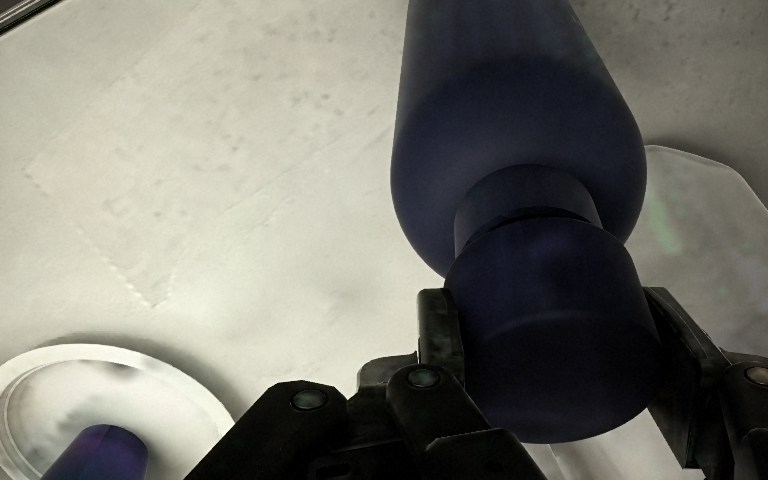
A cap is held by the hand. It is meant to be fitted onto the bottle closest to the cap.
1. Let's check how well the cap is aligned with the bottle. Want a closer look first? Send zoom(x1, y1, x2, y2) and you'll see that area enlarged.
zoom(350, 100, 660, 410)
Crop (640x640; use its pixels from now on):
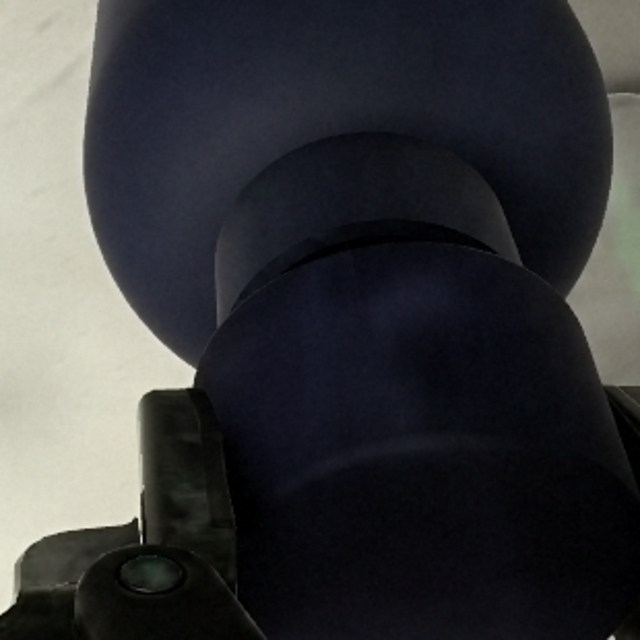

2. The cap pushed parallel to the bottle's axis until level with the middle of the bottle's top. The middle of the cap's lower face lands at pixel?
(378, 342)

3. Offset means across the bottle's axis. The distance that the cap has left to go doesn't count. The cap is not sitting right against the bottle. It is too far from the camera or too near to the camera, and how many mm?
Too near to the camera, by 2 mm.

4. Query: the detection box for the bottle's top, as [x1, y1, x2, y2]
[218, 218, 543, 484]

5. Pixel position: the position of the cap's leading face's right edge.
(587, 349)

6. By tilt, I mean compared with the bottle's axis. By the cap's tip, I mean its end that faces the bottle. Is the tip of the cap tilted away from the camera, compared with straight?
No

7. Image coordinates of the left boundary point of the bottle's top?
(220, 387)

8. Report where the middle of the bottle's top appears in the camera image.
(379, 358)

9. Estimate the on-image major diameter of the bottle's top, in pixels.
327 px

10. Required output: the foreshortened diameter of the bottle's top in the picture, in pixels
262 px

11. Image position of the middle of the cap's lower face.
(386, 385)

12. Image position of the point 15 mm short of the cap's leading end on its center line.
(408, 491)

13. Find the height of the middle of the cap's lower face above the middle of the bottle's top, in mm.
8 mm

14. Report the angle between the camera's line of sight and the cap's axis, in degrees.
47°

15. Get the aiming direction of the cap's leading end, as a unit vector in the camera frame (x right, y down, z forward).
[0.00, -0.67, 0.74]

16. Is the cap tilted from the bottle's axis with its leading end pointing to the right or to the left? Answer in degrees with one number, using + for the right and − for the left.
0
